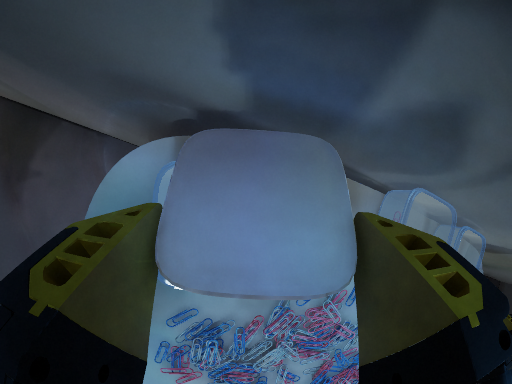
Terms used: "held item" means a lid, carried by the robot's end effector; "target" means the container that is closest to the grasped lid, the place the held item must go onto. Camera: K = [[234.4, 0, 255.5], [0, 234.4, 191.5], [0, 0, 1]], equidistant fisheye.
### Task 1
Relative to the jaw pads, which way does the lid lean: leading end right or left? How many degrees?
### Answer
0°
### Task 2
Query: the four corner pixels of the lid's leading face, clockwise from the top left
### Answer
(188,134), (334,143), (356,297), (151,287)
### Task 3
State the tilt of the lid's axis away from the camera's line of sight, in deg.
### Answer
29
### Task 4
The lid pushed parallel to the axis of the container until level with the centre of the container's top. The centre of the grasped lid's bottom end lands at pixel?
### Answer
(251,199)
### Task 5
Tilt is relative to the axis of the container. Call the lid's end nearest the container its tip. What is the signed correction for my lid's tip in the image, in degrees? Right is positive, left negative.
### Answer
-5°
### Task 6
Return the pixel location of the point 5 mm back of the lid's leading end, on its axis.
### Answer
(259,198)
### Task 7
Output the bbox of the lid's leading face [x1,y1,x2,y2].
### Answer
[151, 134, 356, 297]
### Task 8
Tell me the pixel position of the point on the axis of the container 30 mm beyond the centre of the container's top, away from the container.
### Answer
(216,248)
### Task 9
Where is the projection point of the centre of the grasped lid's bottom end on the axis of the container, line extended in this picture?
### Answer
(216,246)
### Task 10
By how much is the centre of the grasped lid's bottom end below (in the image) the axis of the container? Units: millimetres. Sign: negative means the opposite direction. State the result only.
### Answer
-18.1
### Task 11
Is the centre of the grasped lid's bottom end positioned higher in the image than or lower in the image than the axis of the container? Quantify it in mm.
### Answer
18.1 mm higher
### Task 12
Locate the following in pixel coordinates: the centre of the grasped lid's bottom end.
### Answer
(259,204)
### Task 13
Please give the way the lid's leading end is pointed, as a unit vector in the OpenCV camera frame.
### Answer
[-0.05, 0.52, 0.85]
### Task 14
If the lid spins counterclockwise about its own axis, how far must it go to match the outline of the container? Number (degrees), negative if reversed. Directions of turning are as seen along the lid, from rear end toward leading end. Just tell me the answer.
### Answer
0
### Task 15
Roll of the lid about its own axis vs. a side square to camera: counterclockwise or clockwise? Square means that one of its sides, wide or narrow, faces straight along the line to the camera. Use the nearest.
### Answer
counterclockwise
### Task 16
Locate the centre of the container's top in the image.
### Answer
(217,232)
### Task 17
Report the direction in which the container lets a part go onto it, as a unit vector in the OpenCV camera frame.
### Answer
[-0.15, -0.05, 0.99]
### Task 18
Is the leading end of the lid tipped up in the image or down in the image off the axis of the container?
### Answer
down
